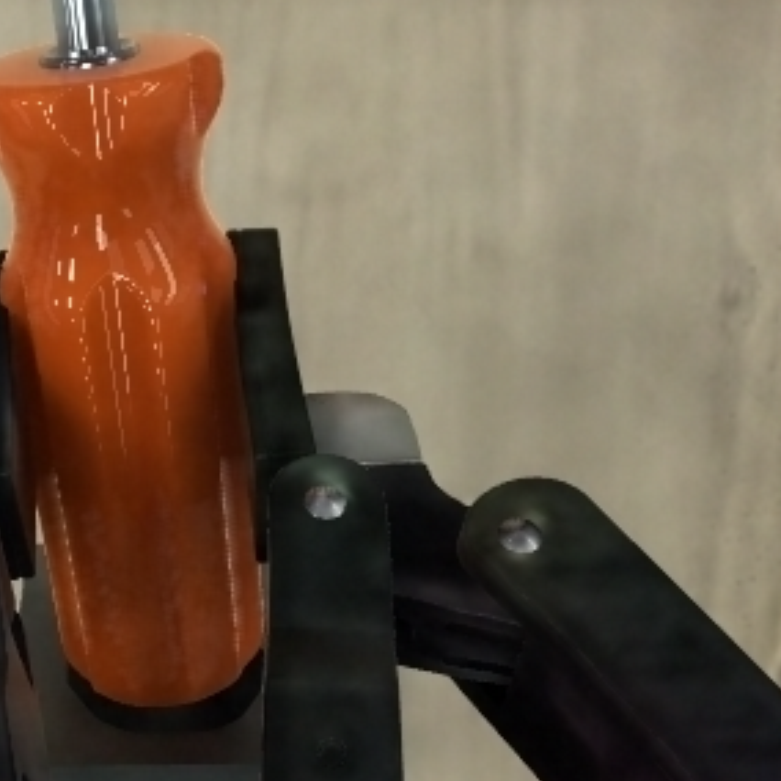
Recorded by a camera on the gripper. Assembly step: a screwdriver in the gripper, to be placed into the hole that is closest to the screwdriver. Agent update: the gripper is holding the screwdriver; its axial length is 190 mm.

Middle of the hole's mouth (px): [166, 666]
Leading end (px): [165, 654]
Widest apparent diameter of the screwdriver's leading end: 179 px
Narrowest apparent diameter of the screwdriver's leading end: 111 px
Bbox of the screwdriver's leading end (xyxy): [77, 601, 255, 714]
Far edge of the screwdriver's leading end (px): [165, 601]
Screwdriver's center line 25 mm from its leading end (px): [147, 512]
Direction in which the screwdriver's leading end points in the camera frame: [0.12, 0.86, 0.50]
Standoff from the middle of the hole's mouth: 2 mm
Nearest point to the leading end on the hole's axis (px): [166, 654]
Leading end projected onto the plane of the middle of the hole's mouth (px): [165, 666]

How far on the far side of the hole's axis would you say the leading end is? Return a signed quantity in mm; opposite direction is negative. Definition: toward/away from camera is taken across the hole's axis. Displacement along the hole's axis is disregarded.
0

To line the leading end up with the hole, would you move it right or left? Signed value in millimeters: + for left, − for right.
0

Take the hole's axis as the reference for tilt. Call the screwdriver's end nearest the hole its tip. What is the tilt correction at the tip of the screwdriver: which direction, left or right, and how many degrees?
Left, 5°

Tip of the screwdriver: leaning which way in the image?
Right
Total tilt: 6°
